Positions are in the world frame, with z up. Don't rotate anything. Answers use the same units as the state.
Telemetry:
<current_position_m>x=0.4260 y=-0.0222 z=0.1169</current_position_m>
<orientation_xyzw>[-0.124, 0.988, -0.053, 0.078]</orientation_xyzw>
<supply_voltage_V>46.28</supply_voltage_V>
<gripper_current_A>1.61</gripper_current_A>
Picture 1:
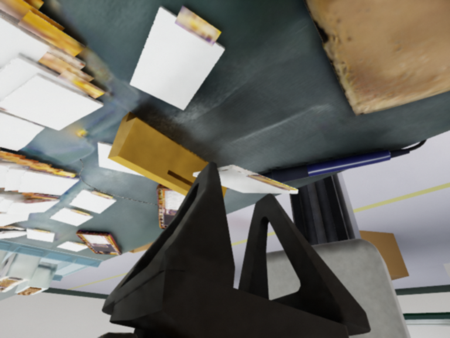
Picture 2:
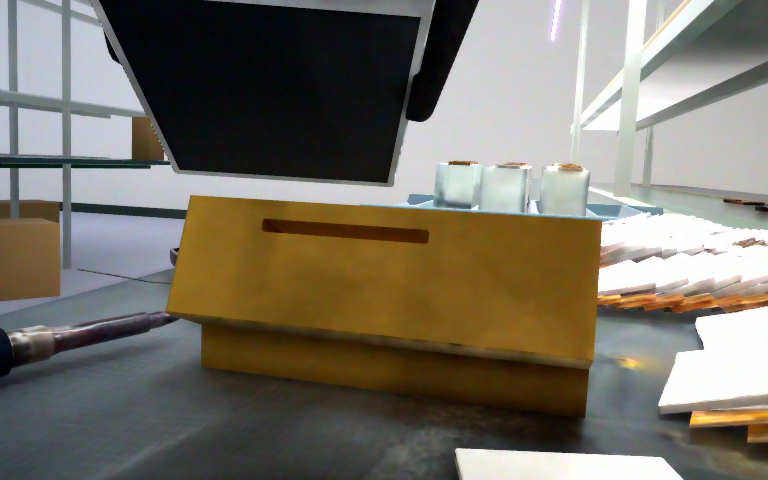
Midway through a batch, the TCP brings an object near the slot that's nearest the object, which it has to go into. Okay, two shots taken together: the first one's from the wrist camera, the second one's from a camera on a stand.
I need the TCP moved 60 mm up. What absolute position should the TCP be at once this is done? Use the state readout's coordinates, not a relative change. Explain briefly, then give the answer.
Now at x=0.4260 y=-0.0222 z=0.1169
Move by x=0.0000 y=0.0000 z=0.0600
x: 0.4260 + 0.0000 = 0.4260
y: -0.0222 + 0.0000 = -0.0222
z: 0.1169 + 0.0600 = 0.1769
Answer: x=0.4260 y=-0.0222 z=0.1769
